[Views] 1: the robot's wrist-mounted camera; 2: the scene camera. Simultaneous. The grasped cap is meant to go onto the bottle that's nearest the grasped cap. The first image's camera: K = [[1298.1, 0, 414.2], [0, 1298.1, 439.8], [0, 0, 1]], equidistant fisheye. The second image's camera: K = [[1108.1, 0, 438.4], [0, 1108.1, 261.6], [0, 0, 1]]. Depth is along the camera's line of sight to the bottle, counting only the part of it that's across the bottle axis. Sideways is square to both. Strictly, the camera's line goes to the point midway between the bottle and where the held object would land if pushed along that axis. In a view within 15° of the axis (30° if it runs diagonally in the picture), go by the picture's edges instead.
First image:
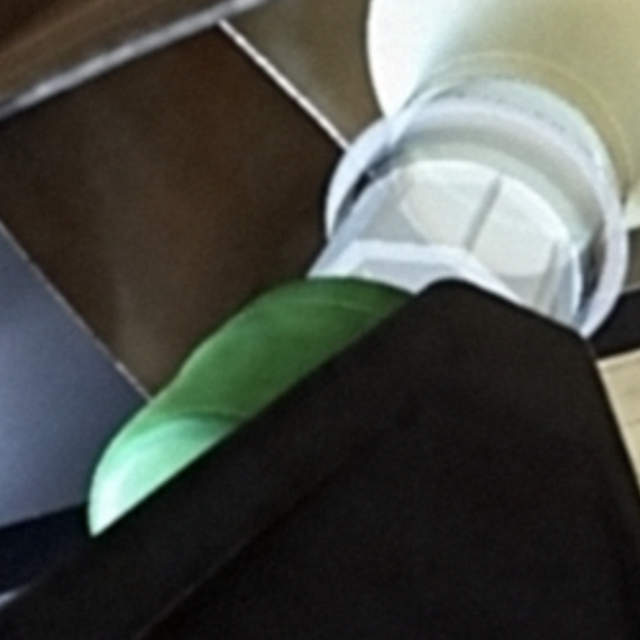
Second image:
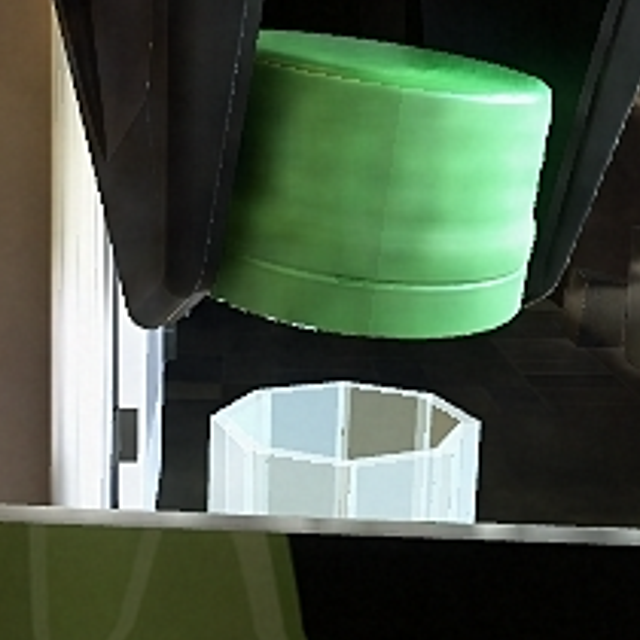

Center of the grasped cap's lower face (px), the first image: [374, 445]
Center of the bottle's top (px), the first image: [418, 357]
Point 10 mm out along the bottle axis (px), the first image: [379, 437]
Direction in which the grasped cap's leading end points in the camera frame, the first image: [0.39, -0.53, 0.76]
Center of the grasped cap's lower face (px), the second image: [351, 277]
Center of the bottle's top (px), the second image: [347, 419]
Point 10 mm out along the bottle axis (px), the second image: [352, 292]
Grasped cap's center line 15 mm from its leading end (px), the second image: [379, 78]
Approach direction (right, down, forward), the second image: [-0.05, 0.98, 0.17]
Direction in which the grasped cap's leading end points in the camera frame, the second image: [-0.15, 0.95, 0.27]
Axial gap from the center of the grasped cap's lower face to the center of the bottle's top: 11 mm
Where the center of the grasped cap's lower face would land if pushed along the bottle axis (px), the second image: [345, 420]
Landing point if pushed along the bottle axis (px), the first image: [418, 354]
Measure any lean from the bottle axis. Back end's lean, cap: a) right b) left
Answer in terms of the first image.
b
